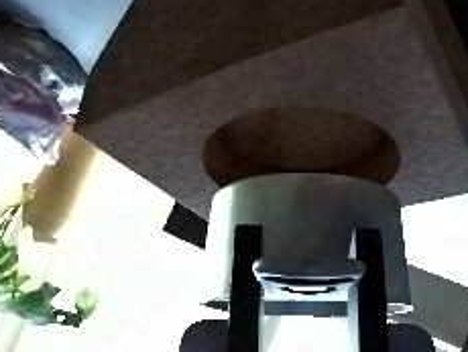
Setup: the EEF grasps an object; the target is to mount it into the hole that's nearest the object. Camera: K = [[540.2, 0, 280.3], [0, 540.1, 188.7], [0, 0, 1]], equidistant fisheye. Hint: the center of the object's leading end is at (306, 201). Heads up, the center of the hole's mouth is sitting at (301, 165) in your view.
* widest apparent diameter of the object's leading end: 186 px
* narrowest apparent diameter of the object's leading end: 53 px
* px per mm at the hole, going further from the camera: 1.2
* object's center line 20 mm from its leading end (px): (305, 248)
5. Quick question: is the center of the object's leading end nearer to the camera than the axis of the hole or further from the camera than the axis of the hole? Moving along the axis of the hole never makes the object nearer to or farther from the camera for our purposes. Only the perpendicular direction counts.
further
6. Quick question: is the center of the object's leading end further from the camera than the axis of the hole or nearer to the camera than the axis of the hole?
further
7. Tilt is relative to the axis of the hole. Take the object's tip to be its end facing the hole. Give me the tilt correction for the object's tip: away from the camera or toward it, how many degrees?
Away from the camera, 11°
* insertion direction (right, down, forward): [0.03, -0.88, 0.47]
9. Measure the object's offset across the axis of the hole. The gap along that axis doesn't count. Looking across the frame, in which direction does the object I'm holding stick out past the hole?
To the right.
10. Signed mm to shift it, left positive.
2.4 mm
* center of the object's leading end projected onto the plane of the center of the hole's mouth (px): (306, 175)
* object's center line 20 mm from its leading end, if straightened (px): (305, 246)
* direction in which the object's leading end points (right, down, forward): [0.03, -0.95, 0.30]
